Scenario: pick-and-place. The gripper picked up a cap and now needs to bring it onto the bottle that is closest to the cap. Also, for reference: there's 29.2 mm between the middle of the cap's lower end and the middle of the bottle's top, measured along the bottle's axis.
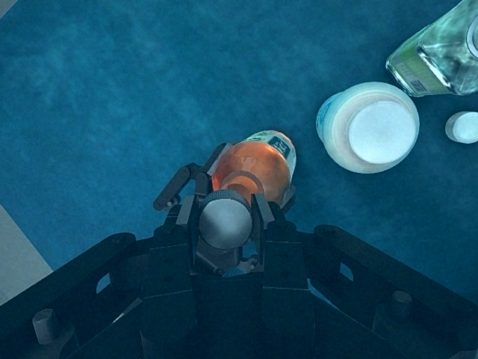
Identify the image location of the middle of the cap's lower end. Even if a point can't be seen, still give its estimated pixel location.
(225, 214)
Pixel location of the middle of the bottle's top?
(236, 199)
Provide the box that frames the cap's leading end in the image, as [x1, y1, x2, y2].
[198, 188, 251, 239]
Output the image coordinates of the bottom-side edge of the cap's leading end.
(225, 239)
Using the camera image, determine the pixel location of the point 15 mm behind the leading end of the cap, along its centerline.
(225, 223)
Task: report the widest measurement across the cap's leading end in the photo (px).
52 px
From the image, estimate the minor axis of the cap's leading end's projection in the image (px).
50 px
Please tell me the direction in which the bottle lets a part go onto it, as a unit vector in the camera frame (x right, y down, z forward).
[0.21, -0.23, 0.95]
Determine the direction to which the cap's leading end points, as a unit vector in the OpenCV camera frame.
[-0.06, -0.19, 0.98]
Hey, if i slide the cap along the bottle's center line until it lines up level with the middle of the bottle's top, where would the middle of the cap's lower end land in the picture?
(236, 199)
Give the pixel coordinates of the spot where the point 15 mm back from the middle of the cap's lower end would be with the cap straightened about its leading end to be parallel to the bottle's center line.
(217, 224)
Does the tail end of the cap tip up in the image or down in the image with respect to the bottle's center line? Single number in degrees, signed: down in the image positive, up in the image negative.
-2.6
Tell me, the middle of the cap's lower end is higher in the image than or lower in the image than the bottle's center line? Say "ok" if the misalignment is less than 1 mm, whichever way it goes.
ok
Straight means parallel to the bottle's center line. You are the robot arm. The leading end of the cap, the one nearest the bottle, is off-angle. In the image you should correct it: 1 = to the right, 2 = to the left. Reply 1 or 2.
1
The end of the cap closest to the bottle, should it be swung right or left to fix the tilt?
It should be swung right.
